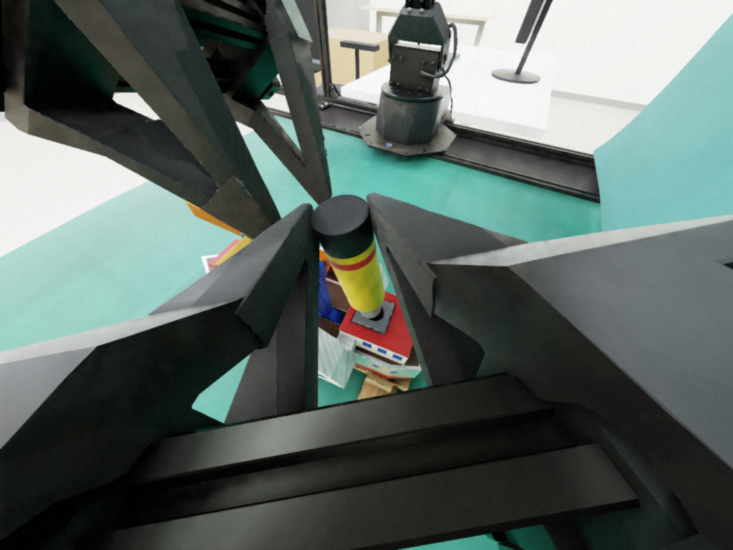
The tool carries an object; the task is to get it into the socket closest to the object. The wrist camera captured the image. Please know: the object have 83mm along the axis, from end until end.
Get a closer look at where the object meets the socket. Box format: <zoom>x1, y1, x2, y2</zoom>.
<zoom>320, 270, 430, 380</zoom>
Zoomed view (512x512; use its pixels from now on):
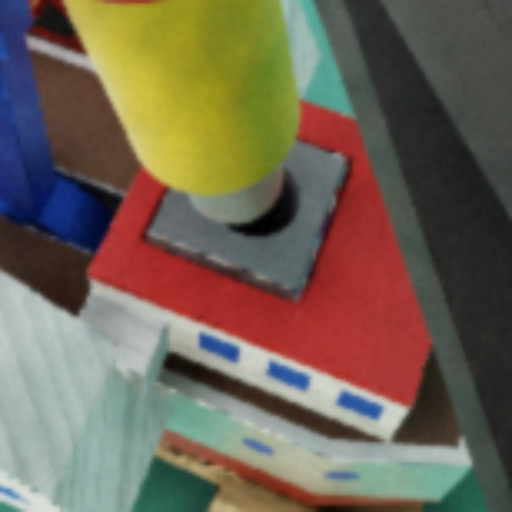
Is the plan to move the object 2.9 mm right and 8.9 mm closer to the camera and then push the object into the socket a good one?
Not yet. That move goes the wrong way. Tilt the object's back end 10 degrees right and 3 degrees farther from the camera, pivoting on its leading end. Move the object 2.9 mm right and 8.9 mm farther from the camera. Then slide it straight in.
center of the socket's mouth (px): (255, 195)
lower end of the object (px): (237, 186)
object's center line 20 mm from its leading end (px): (216, 120)
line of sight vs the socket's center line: 27 degrees
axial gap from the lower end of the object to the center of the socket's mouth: 19.8 mm
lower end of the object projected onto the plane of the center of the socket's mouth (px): (232, 243)
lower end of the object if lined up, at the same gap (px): (263, 136)
